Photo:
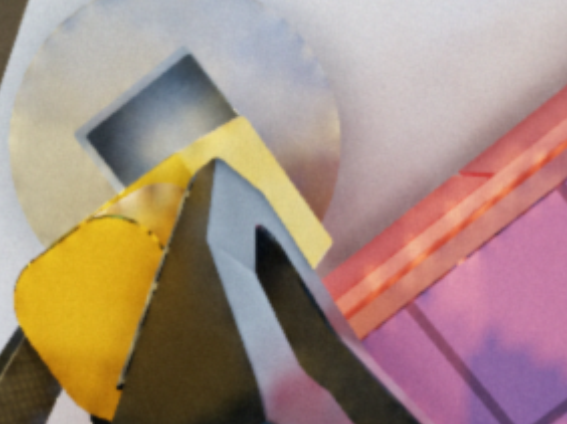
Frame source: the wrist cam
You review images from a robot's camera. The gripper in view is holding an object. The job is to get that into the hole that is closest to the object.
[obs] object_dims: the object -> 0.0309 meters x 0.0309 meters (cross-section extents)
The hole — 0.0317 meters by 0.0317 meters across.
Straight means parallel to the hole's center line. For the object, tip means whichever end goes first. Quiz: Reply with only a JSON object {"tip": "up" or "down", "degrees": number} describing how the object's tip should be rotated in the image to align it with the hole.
{"tip": "down", "degrees": 11.7}

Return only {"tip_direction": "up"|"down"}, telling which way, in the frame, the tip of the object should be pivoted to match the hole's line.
{"tip_direction": "down"}

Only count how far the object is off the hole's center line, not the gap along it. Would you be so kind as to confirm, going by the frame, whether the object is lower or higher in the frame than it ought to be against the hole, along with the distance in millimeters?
Lower, 14.9 mm

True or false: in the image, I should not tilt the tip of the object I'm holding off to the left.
False

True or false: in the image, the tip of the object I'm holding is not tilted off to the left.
True

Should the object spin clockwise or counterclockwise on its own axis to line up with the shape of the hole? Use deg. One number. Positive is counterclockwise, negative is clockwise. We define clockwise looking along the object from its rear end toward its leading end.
2.7

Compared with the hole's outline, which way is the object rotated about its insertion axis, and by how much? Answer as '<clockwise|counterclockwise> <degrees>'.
clockwise 2.7
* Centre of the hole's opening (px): [172, 146]
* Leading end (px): [228, 219]
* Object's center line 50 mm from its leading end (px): [131, 303]
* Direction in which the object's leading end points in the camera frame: [0.35, -0.26, 0.90]

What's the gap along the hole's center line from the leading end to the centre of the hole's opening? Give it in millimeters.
Can't tell exactly when looking along the axis: probably 4 to 26 mm. A look from the side would help.
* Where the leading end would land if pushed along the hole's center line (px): [230, 214]
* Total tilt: 19.8 degrees
